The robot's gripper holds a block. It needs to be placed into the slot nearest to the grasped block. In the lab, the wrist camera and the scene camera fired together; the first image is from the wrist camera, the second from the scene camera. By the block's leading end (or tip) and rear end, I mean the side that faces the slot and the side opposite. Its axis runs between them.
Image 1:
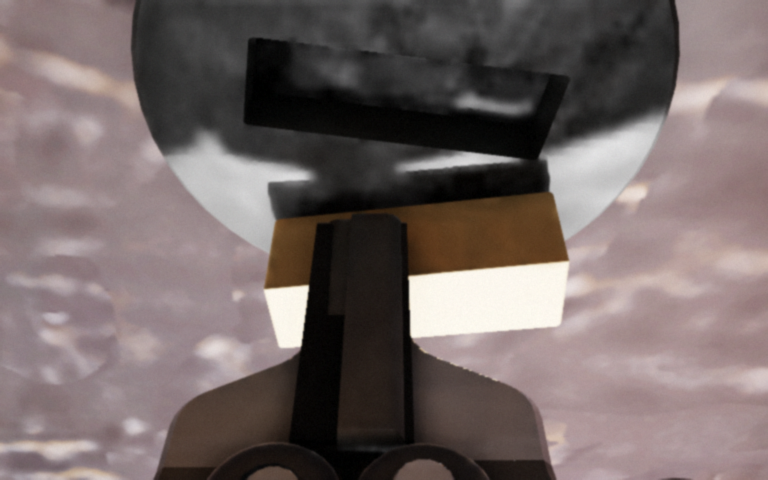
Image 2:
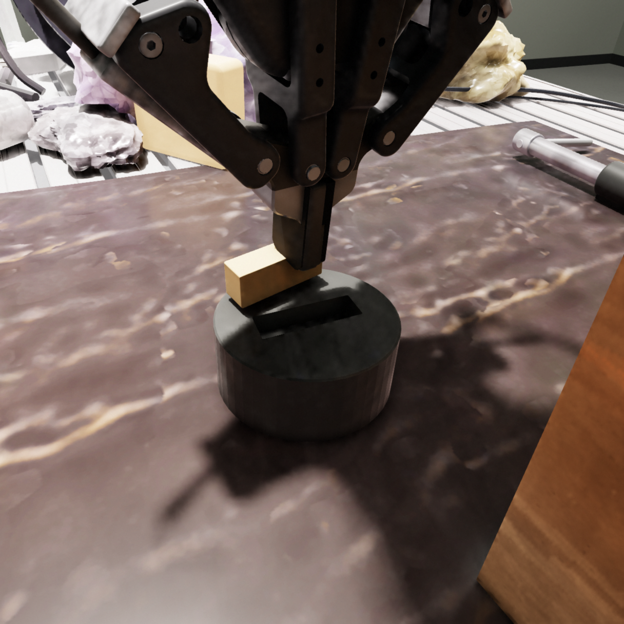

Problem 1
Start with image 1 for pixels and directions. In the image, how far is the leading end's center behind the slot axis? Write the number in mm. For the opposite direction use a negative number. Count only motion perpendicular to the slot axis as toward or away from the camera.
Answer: +22.1
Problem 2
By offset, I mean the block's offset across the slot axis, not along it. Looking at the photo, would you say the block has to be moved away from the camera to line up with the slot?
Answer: No
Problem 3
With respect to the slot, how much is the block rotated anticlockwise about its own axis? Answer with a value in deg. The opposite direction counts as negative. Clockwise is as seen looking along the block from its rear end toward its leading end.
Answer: +15
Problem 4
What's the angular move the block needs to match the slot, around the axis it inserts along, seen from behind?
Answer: 15 degrees clockwise
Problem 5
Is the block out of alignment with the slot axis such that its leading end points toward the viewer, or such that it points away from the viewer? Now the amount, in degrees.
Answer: 0 degrees
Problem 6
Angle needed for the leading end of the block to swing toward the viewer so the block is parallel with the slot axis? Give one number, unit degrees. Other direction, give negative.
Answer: 0
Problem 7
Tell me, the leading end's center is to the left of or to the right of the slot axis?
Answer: right
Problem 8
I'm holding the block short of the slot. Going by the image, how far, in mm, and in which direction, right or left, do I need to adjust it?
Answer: 2.0 mm, left
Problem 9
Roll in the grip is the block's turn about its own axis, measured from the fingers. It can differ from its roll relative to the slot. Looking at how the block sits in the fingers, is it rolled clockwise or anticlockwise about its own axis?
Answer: anticlockwise
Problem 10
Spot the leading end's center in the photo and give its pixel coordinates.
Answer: (414, 236)
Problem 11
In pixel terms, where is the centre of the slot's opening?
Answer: (402, 101)
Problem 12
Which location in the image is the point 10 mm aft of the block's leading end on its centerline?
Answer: (415, 283)
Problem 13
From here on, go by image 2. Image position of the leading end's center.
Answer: (275, 283)
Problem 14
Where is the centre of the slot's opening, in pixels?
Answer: (307, 315)
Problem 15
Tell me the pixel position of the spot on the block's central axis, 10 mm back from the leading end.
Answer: (275, 262)
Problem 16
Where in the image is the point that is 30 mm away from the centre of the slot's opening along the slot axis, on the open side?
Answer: (311, 248)
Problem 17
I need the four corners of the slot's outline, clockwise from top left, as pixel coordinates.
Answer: (249, 317), (347, 294), (364, 313), (262, 339)
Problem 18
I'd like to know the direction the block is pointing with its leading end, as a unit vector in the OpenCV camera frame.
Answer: [-0.03, 0.80, 0.60]
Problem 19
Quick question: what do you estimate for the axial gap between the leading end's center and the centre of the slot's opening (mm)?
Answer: 3.1
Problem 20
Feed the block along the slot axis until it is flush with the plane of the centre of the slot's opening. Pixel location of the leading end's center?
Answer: (275, 289)
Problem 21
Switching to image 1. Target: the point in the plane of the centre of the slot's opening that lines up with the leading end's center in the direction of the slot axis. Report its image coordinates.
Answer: (414, 223)
